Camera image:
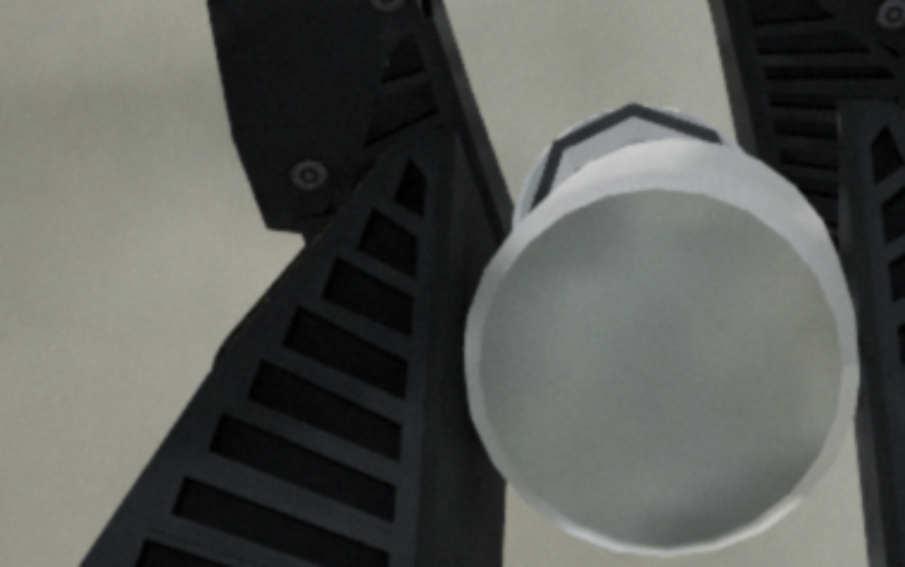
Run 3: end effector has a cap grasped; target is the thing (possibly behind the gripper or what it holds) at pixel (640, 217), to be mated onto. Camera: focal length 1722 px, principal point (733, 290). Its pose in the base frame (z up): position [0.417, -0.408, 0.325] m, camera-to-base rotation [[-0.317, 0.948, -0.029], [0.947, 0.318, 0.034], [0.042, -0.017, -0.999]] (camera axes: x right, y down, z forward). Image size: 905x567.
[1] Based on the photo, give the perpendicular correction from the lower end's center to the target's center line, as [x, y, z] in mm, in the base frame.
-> [-8.4, -6.7, 0.0]

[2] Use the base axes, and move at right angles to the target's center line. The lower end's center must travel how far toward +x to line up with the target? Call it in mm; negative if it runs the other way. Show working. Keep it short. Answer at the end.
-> Move to the right ≈ -3.7 mm, along [-0.32, 0.95, 0.00]
Move toward the bottom of the picture ≈ -10.1 mm, along [0.95, 0.32, 0.00]
x: -3.7 × -0.32 + -10.1 × 0.95 = -8.4 mm
Final answer: -8.4

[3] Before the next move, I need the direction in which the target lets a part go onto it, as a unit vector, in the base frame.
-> [0.00, 0.00, -1.00]

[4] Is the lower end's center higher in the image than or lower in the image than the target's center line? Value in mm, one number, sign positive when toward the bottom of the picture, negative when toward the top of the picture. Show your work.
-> Lower end at (677, 307), target at (640, 217)
Gap along the axis ≈ 34.2 mm
Pushed straight on, it lands at (674, 309)
Its miss has a component of 92.3 px toward the bottom of the picture
Scale that way ≈ 9.12 px/mm
Offset = 92.3 / 9.12 = 10.1 mm
Final answer: 10.1

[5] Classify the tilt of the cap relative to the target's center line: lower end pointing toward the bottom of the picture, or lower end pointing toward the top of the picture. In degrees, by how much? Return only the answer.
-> up, 11 deg

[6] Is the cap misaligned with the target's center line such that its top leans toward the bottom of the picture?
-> yes

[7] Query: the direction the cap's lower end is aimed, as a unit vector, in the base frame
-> [-0.20, 0.00, -0.98]

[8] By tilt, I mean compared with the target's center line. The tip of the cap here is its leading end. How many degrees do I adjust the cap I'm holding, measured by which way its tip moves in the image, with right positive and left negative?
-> -3°

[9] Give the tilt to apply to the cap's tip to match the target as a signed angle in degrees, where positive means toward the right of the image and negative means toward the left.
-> -3°

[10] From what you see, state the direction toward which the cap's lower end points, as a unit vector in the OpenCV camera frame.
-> [0.02, -0.17, 0.99]

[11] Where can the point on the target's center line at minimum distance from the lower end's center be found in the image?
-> (636, 194)

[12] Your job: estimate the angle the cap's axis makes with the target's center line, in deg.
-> 11 deg
